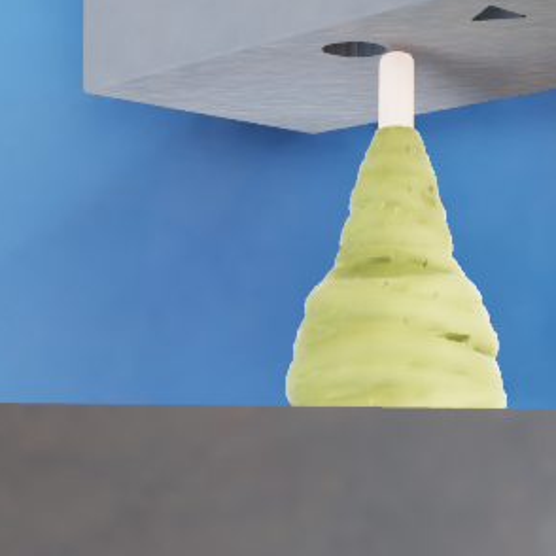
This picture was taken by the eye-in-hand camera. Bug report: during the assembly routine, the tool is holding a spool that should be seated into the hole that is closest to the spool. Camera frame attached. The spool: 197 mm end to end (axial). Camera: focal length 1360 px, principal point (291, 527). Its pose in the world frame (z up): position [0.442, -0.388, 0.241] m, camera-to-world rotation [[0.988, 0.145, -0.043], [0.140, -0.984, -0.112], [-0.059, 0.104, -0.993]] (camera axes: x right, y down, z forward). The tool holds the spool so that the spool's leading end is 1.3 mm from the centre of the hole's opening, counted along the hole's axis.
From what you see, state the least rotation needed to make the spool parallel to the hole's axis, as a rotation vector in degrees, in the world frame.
[10, 1, -1]
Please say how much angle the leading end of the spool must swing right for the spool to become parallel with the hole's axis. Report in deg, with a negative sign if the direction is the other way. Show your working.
Leading end at (396, 57)
30 mm back along its center line: (394, 289)
If it were straight, that would be at (390, 296)
The difference has a component of 2.4 px right
At about 7.87 px/mm, that's 2.4 / 7.87 = 0.3 mm
Its back end leans asin(0.3 / 30) = 1° that way, so its leading end points left
Final answer: +1
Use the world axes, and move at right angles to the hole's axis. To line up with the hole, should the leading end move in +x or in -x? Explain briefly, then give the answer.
Move right ≈ -5.4 mm, along [0.99, 0.12, 0.00]
Move away from the camera ≈ 2.0 mm, along [0.00, 0.00, -1.00]
x: -5.4 × 0.99 + 2.0 × 0.0 = -5.3 mm
Final answer: -x
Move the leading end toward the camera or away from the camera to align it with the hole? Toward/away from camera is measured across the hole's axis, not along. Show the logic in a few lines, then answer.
Leading end at (396, 57), hole at (354, 49)
Gap along the axis ≈ 1.3 mm
Pushed straight in, it lands at (397, 46)
Its miss has a component of 3.8 px toward the camera
Scale that way ≈ 1.92 px/mm
Offset = 3.8 / 1.92 = 2.0 mm
Final answer: Away
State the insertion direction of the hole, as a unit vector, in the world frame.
[-0.12, 0.99, 0.00]
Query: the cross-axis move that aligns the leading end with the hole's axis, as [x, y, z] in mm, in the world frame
[-5.4, -0.7, -1.9]
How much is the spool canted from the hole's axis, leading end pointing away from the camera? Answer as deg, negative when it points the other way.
+10
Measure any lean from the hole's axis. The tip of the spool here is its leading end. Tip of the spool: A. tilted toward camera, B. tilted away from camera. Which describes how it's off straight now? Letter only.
B
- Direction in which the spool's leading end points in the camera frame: [0.02, -1.00, 0.07]
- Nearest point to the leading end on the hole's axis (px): (354, 60)
